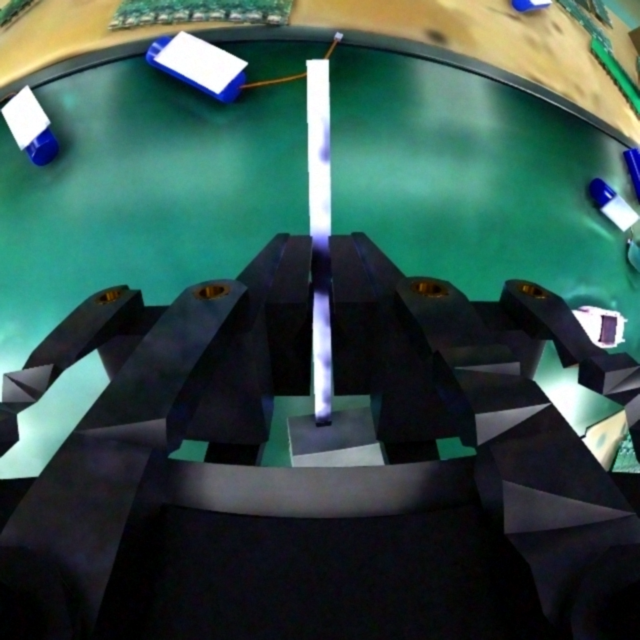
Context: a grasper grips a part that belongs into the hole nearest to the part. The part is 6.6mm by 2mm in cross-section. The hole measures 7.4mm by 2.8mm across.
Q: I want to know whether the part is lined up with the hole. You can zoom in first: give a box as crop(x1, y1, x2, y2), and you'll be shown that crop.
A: crop(280, 350, 380, 450)
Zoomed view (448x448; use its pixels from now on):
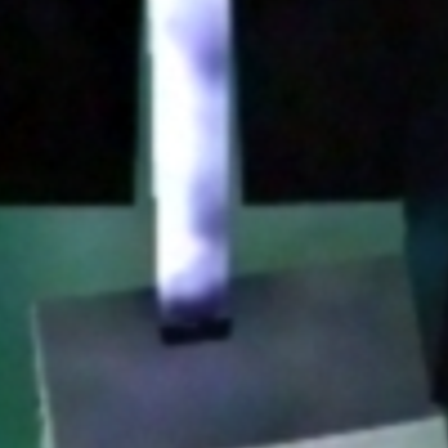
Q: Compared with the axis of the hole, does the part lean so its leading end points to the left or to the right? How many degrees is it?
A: right, 1°
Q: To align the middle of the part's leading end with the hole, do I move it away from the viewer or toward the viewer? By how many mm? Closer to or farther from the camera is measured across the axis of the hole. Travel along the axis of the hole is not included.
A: toward, 1.8 mm
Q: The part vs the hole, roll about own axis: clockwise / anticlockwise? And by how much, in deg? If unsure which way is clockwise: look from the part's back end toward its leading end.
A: clockwise, 10°
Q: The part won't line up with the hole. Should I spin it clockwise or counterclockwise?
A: Spin it 10° counterclockwise.
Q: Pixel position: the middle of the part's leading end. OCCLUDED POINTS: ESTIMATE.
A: (193, 308)
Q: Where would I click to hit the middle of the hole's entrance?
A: (198, 332)
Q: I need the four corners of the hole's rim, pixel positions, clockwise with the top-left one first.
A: (159, 327), (231, 317), (237, 337), (163, 346)
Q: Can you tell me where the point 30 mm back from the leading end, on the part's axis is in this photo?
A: (190, 69)
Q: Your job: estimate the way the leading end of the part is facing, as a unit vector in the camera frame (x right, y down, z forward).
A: [0.01, 0.89, 0.46]
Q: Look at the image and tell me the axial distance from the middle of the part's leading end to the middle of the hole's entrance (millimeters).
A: 1.6 mm
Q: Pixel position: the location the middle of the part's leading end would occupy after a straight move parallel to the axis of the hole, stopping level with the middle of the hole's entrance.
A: (193, 319)
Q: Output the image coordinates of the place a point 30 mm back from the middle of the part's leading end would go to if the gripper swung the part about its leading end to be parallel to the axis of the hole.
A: (193, 69)
